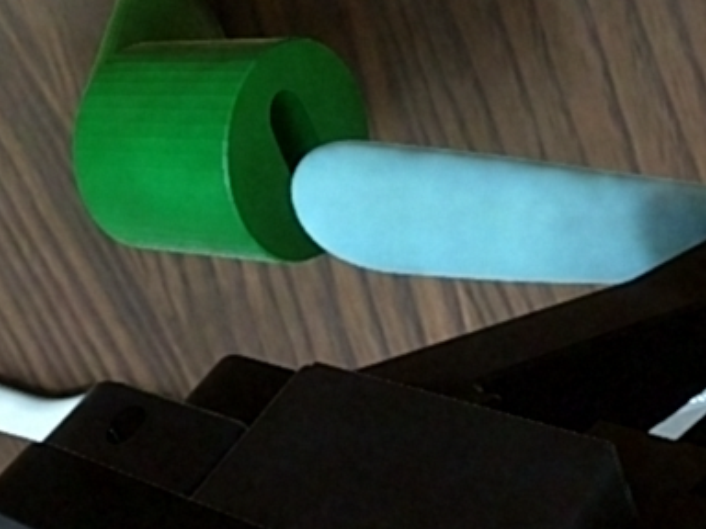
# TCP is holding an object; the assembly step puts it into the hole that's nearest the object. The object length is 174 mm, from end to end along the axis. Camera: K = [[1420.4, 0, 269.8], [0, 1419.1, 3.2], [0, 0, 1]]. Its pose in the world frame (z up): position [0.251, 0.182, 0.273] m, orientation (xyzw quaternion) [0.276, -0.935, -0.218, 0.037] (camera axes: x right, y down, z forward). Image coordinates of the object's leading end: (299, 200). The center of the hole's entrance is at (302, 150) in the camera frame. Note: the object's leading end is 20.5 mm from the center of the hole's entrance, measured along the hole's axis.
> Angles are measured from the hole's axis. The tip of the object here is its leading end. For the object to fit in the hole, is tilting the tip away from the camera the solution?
Yes
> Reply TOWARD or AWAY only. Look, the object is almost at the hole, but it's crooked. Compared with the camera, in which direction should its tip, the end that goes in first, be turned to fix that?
AWAY
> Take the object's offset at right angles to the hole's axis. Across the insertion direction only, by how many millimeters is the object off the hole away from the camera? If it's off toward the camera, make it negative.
-24.6 mm
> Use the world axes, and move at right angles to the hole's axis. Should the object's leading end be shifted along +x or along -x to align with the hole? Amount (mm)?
15.2 mm -x
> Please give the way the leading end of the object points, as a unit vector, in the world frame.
[0.59, 0.66, -0.47]
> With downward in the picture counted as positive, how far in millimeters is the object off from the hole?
+8.0 mm
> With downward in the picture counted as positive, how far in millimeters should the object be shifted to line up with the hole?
-8.0 mm
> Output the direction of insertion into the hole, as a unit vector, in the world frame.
[0.49, 0.68, -0.54]
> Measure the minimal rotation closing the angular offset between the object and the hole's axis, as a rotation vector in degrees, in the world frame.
[-2, 5, 4]
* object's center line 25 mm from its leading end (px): (449, 213)
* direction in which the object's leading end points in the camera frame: [-0.82, 0.00, 0.57]
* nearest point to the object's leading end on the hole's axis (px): (399, 153)
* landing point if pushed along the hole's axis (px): (200, 193)
